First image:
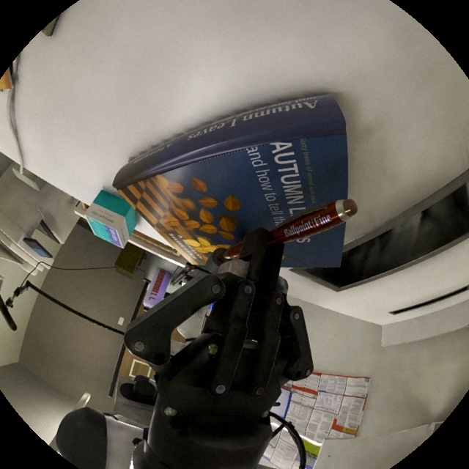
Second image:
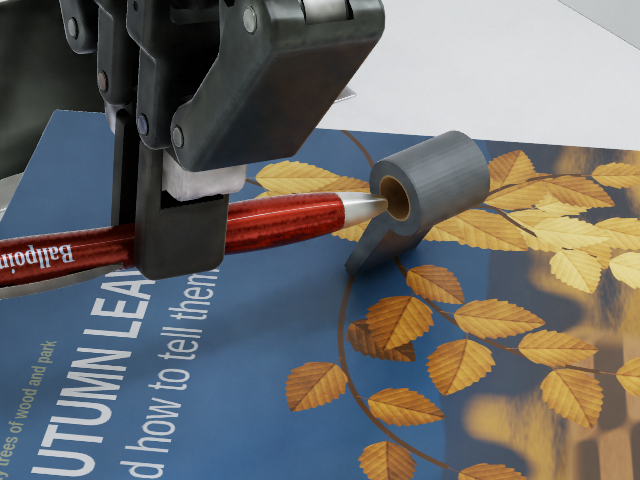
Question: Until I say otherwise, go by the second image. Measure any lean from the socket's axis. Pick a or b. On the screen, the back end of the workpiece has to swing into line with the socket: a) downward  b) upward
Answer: a

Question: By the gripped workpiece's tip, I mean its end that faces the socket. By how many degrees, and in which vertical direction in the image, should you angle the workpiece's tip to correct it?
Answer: 12° up

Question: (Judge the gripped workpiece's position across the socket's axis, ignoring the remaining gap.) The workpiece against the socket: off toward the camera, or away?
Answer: away

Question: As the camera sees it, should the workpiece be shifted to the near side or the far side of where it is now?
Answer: the near side
